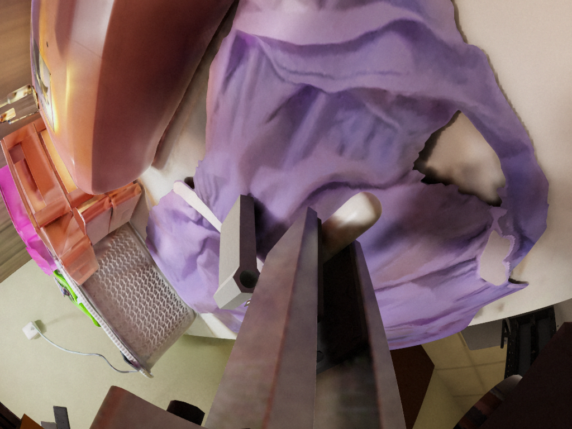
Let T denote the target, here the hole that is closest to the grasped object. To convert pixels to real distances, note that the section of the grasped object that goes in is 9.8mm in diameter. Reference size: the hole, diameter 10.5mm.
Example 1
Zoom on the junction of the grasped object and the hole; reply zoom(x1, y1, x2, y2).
zoom(200, 250, 310, 360)
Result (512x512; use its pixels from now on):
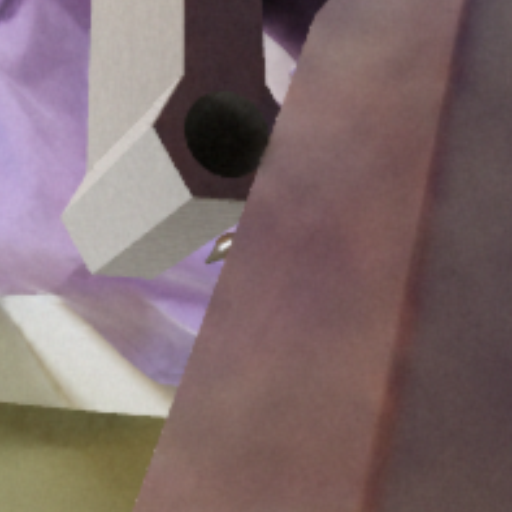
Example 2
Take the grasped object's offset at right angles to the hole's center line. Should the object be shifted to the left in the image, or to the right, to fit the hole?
It should be shifted to the right.
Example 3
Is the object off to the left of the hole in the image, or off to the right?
It's off to the left.
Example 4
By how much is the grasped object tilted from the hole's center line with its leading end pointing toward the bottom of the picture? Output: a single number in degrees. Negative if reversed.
7.4
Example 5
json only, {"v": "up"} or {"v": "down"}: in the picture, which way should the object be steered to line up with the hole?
{"v": "up"}
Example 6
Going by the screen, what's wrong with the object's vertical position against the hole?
It's low
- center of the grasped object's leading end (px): (205, 263)
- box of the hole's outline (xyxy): [184, 90, 269, 177]
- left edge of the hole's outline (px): (184, 125)
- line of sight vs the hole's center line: 27.6°
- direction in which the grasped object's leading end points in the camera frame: [-0.53, 0.57, 0.62]
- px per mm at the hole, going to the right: 8.2
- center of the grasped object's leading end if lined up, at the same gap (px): (236, 126)
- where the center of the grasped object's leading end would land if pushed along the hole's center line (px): (197, 268)
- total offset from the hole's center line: 17 mm
